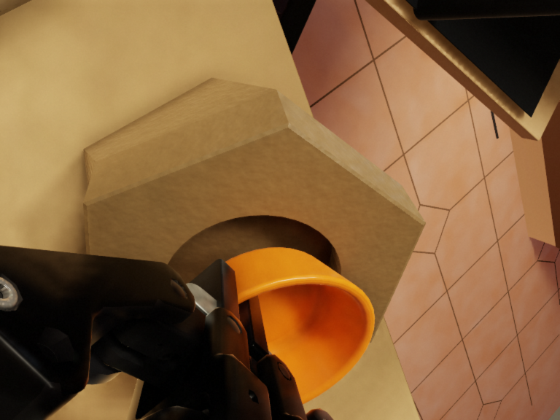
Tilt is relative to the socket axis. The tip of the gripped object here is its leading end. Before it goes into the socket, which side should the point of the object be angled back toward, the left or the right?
It should be angled back toward the right.
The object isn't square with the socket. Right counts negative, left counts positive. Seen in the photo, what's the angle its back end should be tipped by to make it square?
10°
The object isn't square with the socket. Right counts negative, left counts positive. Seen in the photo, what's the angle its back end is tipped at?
-10°
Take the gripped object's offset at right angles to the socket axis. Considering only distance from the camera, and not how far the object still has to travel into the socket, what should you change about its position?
Move it closer to the camera
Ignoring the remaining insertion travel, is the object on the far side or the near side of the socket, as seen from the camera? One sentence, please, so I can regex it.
It is on the far side.
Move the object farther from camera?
No
